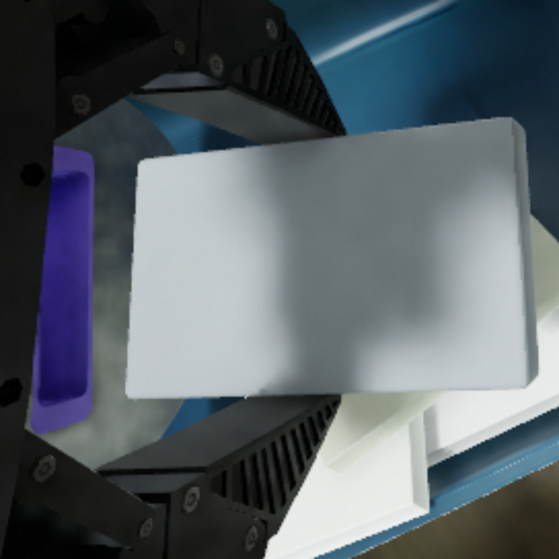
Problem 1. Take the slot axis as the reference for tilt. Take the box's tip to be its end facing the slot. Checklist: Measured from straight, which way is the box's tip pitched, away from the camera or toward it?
The tip is pitched 6° away from the camera.

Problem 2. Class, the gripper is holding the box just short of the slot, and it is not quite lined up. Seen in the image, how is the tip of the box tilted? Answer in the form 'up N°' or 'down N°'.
up 3°

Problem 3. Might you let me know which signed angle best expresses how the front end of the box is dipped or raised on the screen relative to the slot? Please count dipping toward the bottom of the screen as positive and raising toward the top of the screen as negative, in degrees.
-3°

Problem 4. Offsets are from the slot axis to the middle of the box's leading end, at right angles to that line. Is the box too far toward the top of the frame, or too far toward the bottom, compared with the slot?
Too far toward the bottom
